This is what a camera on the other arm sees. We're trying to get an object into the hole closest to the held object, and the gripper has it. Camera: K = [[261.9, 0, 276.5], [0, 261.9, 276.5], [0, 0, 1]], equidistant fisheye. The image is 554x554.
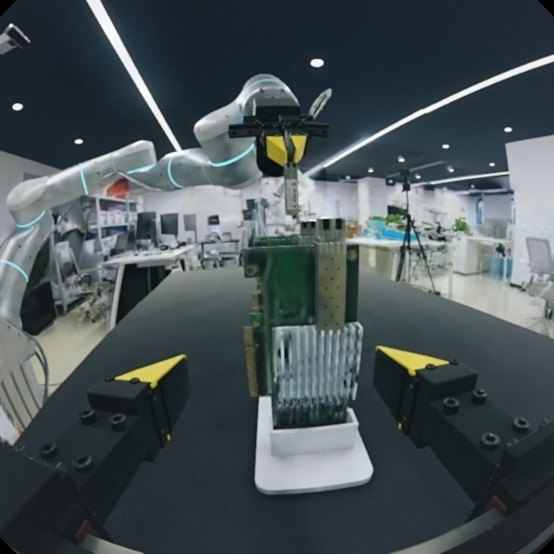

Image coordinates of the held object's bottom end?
(291,215)
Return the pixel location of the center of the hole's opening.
(298,233)
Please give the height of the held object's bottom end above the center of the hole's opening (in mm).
20 mm
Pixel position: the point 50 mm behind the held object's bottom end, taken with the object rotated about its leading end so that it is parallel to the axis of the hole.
(289,169)
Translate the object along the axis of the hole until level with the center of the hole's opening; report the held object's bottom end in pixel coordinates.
(292,233)
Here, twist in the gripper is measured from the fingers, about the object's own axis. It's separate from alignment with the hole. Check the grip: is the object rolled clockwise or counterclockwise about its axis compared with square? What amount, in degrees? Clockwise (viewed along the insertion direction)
Can't tell exactly from this view: probably between 13.0° clockwise and 23.0° counterclockwise. A closer look or another angle would help.
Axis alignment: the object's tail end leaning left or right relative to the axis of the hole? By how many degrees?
right, 1.0°
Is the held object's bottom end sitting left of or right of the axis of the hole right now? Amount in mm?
left, 6 mm
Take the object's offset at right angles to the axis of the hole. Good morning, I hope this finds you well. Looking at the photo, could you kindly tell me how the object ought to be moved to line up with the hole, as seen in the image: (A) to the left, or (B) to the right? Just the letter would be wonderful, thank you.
B
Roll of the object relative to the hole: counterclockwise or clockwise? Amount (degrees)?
Unclear from this view: probably between 24.0° clockwise and 12.0° counterclockwise. I'd look again from closer, or from another side.
